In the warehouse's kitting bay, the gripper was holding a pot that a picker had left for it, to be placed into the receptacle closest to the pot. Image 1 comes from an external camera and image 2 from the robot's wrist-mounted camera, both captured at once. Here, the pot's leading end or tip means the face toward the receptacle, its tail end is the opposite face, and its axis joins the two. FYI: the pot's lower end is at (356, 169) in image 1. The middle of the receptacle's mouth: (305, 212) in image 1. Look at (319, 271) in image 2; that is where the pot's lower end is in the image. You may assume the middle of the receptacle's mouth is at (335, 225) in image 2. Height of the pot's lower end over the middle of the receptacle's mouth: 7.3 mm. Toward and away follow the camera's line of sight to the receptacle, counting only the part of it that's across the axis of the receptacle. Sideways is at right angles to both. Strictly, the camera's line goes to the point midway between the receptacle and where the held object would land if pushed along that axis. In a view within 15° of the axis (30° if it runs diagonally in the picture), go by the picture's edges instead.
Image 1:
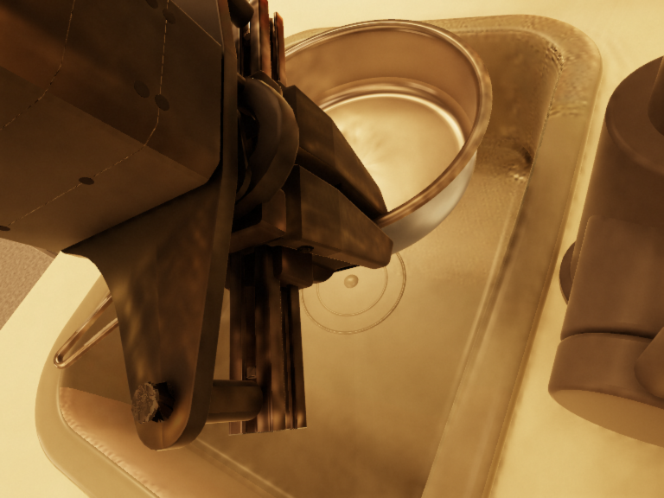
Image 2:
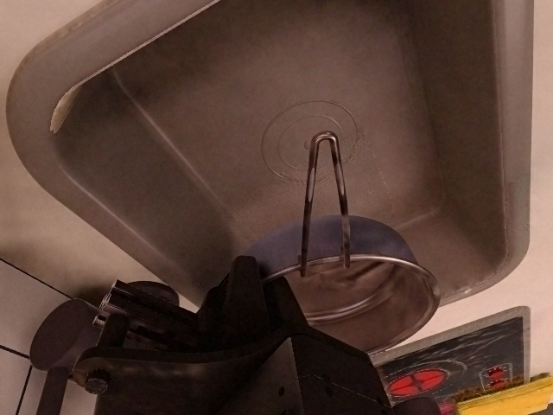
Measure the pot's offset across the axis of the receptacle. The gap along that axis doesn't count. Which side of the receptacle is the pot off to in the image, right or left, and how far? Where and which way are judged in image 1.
Right, 26.0 mm

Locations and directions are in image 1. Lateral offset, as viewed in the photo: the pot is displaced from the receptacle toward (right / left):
Right

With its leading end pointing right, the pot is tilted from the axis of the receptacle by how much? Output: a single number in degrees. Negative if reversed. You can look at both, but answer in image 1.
-1.2

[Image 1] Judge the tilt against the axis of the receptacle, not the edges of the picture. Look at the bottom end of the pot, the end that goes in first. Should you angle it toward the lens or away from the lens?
toward

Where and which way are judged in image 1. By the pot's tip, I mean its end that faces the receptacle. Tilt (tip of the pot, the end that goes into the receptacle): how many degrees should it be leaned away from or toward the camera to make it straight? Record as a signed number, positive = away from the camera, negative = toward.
-1.7°
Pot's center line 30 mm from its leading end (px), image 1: (332, 111)
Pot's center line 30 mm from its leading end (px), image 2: (331, 325)
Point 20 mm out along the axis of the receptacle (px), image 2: (347, 258)
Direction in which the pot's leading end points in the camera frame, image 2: [-0.11, -0.71, 0.70]
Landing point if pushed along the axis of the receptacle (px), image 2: (316, 259)
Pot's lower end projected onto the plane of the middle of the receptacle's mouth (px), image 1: (361, 181)

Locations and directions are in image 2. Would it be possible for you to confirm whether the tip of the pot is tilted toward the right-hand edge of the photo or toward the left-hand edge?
It is tilted toward the right-hand edge.

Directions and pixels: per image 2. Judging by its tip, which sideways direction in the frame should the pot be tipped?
Left
